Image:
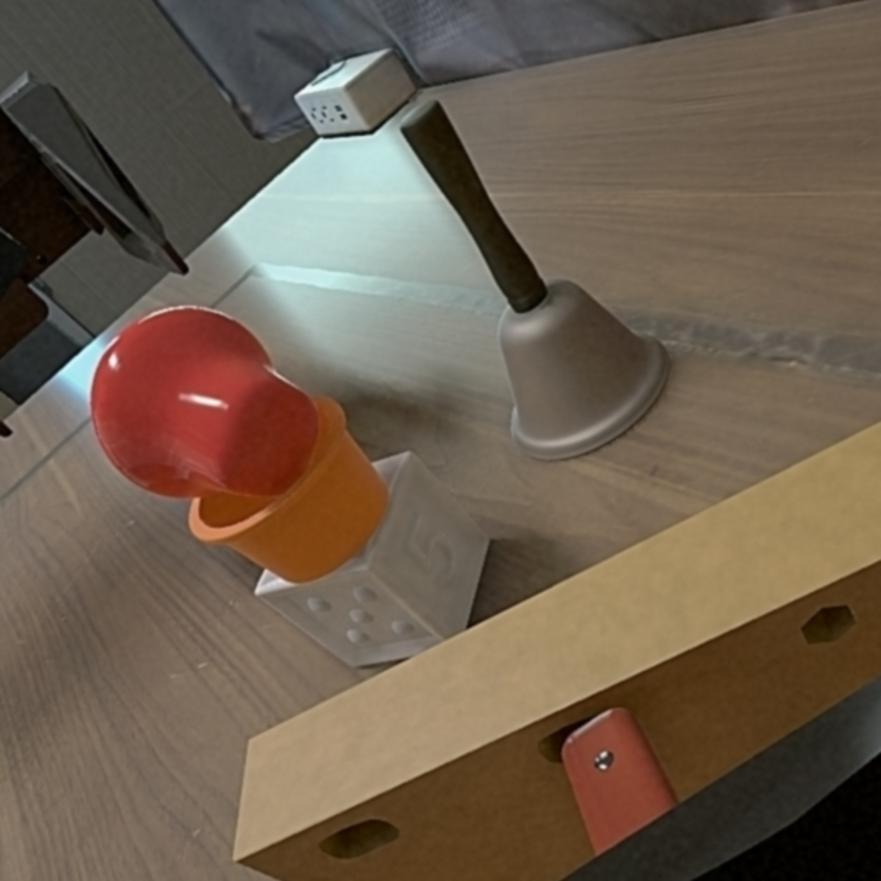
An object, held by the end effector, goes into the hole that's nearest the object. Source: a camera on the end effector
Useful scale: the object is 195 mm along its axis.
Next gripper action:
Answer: Swing the object's rear end 6° left and 14° to the far side, pivoting on its leading end. Shift the object 4.4 mm left and 7.0 mm to the far side. Then push it straight in.
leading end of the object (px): [598, 730]
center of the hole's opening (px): [578, 739]
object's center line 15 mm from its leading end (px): [619, 781]
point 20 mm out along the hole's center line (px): [596, 823]
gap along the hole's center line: 3.7 mm
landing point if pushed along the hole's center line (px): [594, 715]
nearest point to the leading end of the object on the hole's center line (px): [581, 753]
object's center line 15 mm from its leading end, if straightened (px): [613, 794]
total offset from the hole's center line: 8.2 mm
